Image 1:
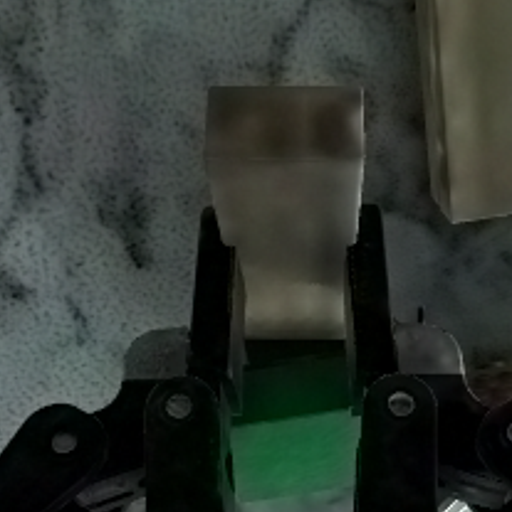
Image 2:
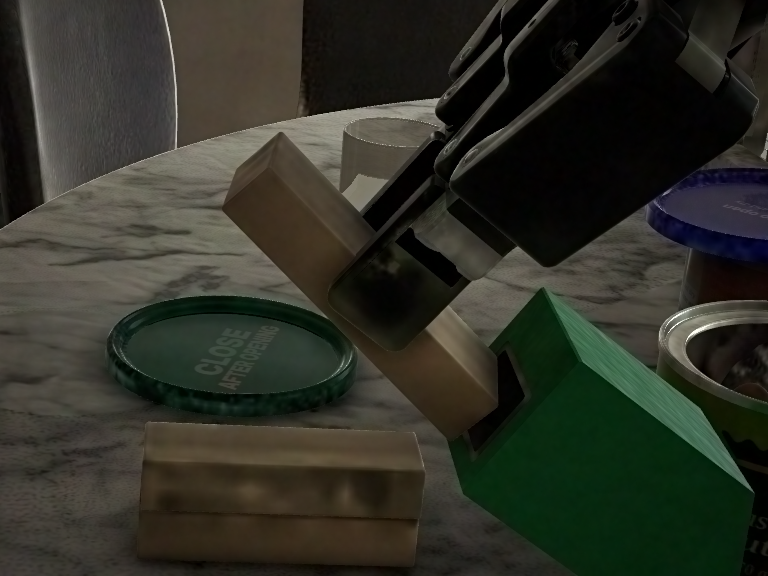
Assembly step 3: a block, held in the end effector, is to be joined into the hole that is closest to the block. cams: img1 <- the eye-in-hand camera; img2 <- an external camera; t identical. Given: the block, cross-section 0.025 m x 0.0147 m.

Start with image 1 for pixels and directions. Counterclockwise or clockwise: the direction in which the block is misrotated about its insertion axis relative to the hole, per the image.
clockwise
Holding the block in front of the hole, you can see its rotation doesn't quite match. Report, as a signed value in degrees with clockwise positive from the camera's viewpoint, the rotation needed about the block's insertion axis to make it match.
-8 degrees
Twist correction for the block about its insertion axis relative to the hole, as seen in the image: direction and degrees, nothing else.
counterclockwise 8°
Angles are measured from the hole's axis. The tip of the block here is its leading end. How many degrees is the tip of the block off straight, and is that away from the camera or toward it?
9°, away from the camera
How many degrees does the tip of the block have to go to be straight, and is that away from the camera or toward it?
9°, toward the camera
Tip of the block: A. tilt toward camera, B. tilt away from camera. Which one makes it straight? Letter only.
A
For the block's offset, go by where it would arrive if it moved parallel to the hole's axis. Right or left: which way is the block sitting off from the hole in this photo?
right
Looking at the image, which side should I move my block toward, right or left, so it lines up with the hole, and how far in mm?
Left, 2.4 mm
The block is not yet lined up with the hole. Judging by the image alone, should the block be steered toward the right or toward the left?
Toward the left
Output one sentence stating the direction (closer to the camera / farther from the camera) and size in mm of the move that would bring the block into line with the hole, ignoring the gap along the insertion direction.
Move it 2.6 mm closer to the camera.
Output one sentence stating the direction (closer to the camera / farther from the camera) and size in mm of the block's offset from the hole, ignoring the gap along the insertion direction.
The block is 2.6 mm farther from the camera.
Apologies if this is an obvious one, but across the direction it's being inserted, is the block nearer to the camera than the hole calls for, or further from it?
further
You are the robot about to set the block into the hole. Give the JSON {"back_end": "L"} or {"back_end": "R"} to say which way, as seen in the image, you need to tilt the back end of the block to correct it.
{"back_end": "L"}
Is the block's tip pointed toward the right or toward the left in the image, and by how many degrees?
Toward the left, 3°
